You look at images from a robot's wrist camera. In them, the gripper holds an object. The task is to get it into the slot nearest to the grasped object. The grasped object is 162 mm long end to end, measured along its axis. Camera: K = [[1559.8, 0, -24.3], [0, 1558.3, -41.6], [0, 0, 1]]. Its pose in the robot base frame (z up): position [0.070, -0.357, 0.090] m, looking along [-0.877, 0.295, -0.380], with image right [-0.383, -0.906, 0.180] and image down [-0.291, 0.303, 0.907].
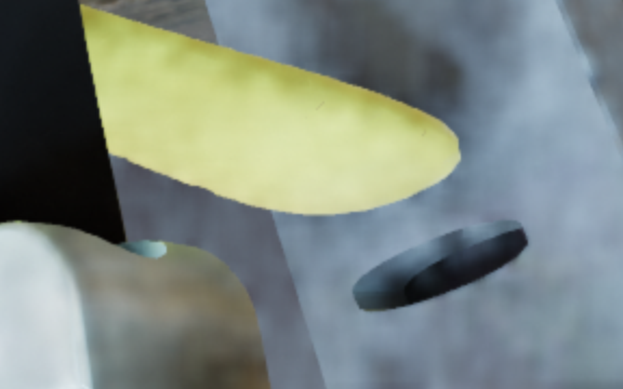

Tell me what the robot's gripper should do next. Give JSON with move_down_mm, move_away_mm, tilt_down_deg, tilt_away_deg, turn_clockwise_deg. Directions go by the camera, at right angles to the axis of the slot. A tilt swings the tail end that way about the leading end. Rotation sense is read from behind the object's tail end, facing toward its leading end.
{"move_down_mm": 8.9, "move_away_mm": 2.5, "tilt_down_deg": 7, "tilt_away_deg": -2, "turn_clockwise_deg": 0}
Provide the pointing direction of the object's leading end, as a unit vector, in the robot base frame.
[-0.91, -0.39, 0.13]
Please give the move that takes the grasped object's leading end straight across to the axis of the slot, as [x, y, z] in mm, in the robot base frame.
[-2.1, 4.8, 7.6]
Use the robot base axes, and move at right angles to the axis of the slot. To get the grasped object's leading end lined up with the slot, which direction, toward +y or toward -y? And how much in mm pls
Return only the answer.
+y, 4.8 mm
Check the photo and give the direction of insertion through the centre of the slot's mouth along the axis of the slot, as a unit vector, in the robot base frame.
[-0.91, -0.40, 0.00]
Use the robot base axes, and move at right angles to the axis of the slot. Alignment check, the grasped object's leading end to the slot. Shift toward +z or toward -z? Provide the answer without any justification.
+z
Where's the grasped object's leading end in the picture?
x=413, y=185
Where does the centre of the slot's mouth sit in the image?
x=436, y=267
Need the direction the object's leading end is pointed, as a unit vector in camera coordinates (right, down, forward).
[0.72, 0.26, 0.64]
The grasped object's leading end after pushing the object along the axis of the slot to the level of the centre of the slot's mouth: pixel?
x=456, y=189
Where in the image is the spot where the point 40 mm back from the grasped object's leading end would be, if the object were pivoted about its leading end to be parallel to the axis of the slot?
x=185, y=166
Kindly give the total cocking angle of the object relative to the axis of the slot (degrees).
7°
